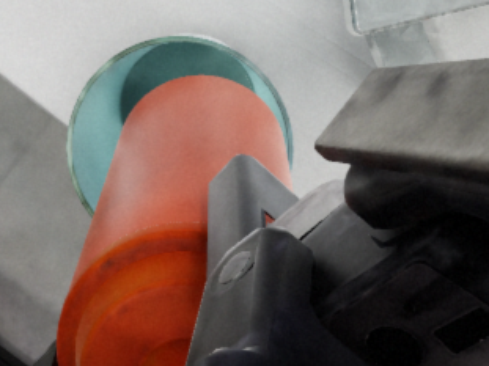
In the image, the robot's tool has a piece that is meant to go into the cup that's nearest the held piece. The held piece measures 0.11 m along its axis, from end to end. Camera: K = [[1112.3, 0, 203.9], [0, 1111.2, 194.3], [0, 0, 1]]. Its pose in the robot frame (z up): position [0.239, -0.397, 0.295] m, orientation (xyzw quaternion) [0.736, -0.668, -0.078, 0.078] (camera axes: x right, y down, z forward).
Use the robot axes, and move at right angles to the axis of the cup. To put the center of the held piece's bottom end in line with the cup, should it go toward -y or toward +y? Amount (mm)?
+y, 4.6 mm
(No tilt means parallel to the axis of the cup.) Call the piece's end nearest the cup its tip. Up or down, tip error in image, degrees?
Up 7°
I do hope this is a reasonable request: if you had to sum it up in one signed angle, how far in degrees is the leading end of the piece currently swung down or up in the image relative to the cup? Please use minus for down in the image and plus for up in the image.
+7°
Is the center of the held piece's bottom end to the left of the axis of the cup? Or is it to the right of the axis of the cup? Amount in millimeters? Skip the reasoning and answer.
right, 4.6 mm
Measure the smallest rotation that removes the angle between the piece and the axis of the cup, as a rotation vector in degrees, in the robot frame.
[0, 7, 0]
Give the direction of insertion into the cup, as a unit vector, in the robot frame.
[0.00, 0.00, -1.00]
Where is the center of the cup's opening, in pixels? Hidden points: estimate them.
(179, 150)
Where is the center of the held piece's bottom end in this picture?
(201, 155)
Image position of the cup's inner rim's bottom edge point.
(180, 255)
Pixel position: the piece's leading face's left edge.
(118, 155)
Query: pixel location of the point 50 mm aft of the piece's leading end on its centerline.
(195, 251)
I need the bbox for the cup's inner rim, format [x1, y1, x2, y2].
[72, 42, 287, 255]
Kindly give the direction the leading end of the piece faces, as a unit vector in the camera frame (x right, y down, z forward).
[0.02, -0.34, 0.94]
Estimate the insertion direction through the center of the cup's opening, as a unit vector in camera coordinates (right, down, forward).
[0.01, -0.22, 0.98]
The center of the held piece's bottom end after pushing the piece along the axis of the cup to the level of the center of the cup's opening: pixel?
(202, 151)
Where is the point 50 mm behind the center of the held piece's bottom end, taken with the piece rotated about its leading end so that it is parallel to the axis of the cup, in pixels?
(197, 212)
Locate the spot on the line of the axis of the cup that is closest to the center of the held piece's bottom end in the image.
(179, 154)
